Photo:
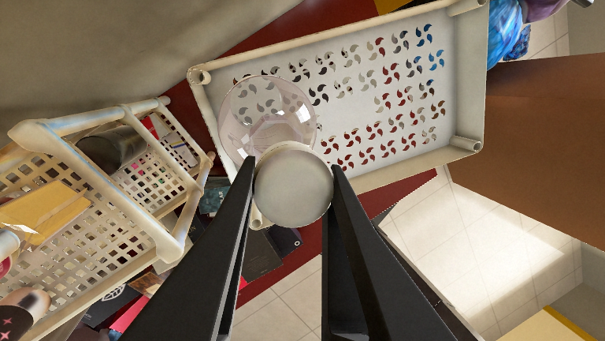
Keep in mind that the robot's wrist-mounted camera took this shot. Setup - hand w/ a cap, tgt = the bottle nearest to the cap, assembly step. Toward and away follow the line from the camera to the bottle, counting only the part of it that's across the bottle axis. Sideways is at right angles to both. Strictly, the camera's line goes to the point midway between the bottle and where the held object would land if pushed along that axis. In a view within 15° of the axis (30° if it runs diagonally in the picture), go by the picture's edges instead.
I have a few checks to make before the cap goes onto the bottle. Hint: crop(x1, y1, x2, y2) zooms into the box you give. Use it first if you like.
crop(190, 60, 360, 230)
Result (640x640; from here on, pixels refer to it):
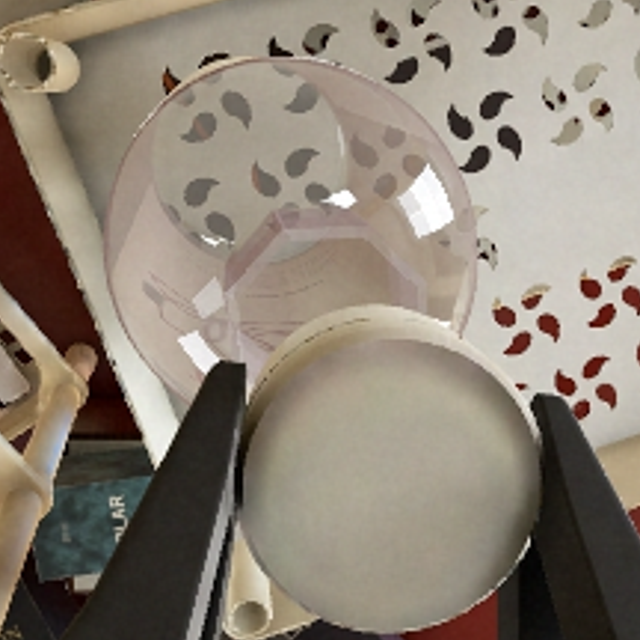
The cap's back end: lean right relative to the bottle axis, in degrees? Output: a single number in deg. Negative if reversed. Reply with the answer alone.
-1
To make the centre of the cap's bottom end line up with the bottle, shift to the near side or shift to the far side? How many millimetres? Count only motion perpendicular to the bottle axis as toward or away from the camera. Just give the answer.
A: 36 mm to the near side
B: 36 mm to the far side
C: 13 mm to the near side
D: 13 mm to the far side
C
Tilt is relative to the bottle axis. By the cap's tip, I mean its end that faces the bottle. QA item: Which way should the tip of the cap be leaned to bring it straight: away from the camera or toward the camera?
The tip should be leaned 11° toward the camera.
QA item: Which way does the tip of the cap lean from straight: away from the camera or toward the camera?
The tip leans 11° away from the camera.
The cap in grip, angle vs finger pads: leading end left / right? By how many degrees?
0°
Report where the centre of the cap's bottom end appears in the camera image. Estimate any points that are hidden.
(374, 434)
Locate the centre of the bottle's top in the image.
(331, 328)
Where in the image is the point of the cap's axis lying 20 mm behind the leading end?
(388, 472)
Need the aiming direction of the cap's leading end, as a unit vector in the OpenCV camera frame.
[-0.13, -0.18, 0.98]
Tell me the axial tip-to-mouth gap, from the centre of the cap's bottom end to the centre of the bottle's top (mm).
7 mm
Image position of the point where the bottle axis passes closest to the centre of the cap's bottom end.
(338, 342)
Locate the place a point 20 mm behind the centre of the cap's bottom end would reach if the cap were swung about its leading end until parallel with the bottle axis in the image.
(407, 501)
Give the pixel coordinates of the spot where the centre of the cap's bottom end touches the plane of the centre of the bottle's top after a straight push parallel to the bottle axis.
(365, 417)
